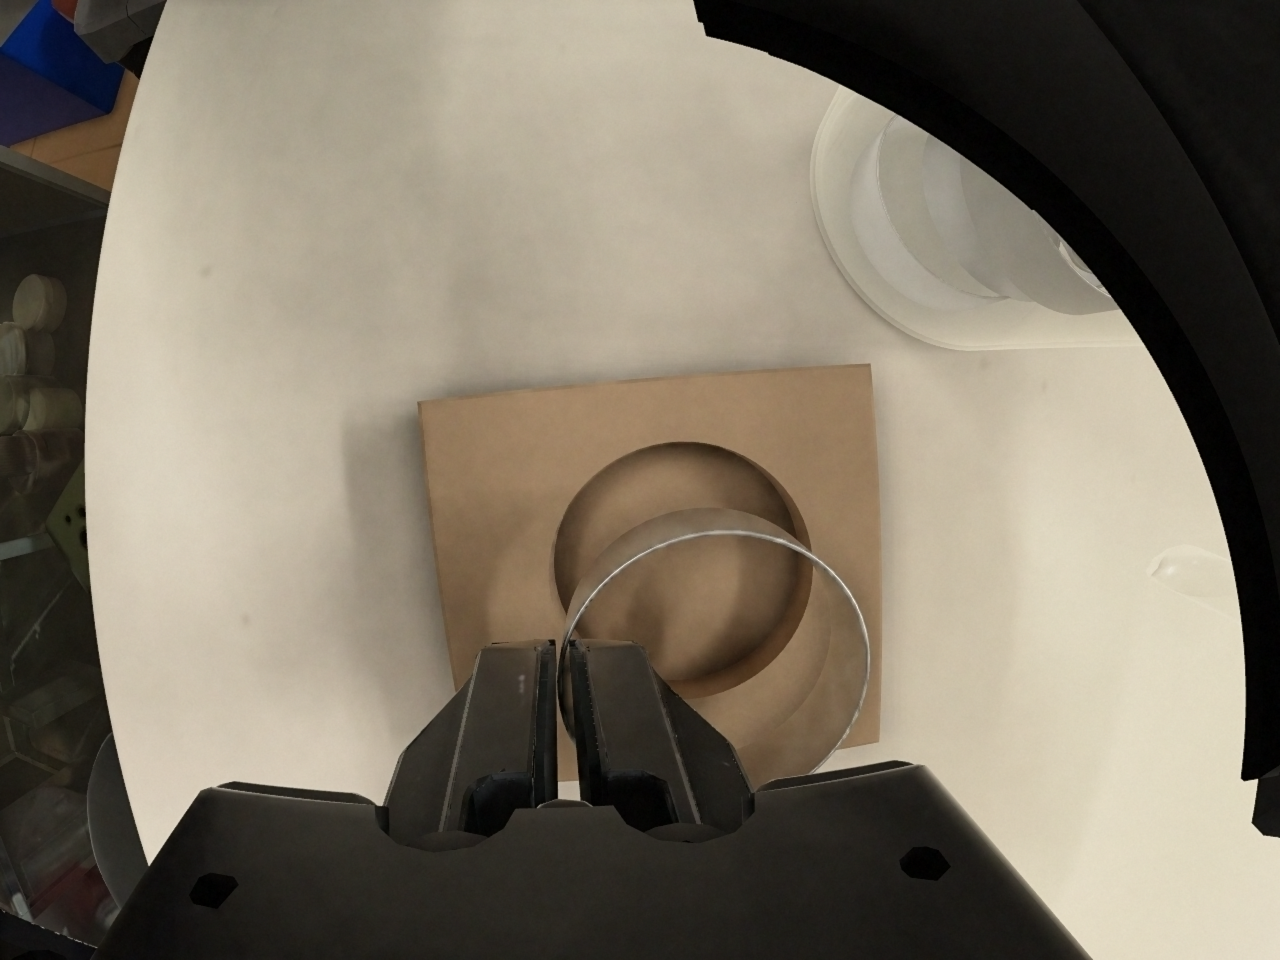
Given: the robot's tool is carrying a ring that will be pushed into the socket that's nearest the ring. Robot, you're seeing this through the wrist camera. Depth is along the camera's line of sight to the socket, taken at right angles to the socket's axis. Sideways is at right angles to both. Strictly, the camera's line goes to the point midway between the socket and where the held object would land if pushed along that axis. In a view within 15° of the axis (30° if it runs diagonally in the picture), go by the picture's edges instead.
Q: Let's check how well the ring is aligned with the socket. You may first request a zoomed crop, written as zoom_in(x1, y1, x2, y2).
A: zoom_in(400, 290, 1010, 900)
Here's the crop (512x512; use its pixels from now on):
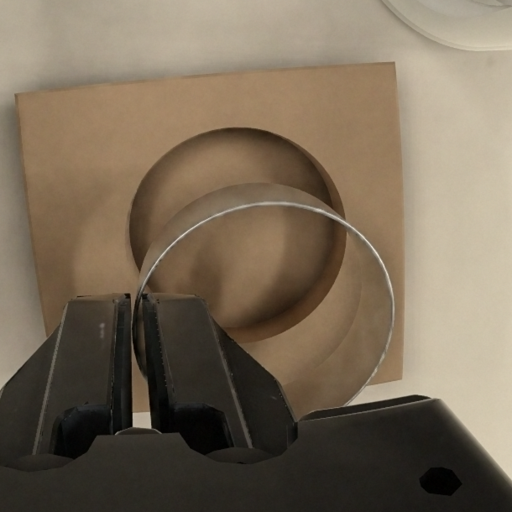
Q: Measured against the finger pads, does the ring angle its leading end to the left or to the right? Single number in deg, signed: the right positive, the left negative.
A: 4
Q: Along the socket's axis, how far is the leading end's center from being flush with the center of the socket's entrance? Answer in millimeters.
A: Can't tell exactly when looking along the axis: roughly 1 to 15 mm. A side view would settle it.
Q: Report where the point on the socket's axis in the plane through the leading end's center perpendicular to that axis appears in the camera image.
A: [243, 254]
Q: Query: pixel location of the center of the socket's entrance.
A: [237, 240]
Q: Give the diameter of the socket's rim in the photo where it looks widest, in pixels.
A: 223
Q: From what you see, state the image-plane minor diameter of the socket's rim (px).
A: 214
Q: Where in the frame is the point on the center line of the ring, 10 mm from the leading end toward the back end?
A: [261, 315]
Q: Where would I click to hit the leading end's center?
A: [254, 295]
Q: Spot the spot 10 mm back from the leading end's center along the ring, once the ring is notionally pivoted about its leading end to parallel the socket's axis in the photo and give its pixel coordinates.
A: [260, 313]
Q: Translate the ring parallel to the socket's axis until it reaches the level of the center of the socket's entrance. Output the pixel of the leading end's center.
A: [247, 277]
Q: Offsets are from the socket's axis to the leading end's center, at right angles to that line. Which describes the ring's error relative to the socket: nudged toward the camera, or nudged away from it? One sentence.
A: It's nudged away from the camera.
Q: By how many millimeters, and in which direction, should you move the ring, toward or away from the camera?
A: 9 mm toward the camera
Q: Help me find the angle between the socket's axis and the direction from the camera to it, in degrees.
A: 14
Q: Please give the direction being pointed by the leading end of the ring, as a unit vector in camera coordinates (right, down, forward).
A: [-0.05, -0.14, 0.99]
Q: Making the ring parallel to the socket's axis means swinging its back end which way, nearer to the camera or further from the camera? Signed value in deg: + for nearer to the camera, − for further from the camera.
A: 3
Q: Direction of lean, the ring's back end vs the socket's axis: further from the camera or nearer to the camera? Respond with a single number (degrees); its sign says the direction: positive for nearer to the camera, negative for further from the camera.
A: -3
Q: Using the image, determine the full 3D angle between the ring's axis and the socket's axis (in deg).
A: 3
